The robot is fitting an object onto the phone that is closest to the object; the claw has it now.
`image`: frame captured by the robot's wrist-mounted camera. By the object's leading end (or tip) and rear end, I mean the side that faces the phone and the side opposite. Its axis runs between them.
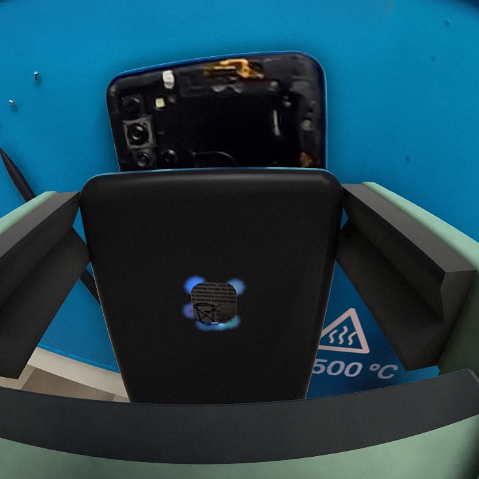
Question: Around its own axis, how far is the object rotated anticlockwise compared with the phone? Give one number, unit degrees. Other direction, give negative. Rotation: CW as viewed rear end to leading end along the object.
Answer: -4

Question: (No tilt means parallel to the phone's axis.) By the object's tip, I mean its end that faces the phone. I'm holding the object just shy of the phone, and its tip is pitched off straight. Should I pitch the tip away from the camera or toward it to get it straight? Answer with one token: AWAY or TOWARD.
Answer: TOWARD

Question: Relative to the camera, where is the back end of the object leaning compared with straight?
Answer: Toward the camera

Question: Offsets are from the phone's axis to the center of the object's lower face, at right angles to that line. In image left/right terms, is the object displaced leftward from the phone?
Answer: No

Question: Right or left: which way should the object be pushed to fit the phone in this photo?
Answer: It should be pushed to the left.

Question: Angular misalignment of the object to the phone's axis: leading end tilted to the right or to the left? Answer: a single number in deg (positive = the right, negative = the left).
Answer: -10

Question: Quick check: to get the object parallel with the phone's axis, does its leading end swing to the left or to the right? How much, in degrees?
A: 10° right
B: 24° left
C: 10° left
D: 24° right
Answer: A

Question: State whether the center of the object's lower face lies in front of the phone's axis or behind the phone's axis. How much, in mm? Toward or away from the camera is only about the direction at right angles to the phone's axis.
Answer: Behind, 26.9 mm

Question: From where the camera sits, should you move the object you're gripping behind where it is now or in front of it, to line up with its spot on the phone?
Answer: In front
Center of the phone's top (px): (225,274)
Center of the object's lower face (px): (217,383)
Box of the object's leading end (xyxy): [76, 167, 344, 469]
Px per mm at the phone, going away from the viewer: 2.0
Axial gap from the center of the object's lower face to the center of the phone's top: 32.6 mm
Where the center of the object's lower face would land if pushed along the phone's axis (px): (232,325)
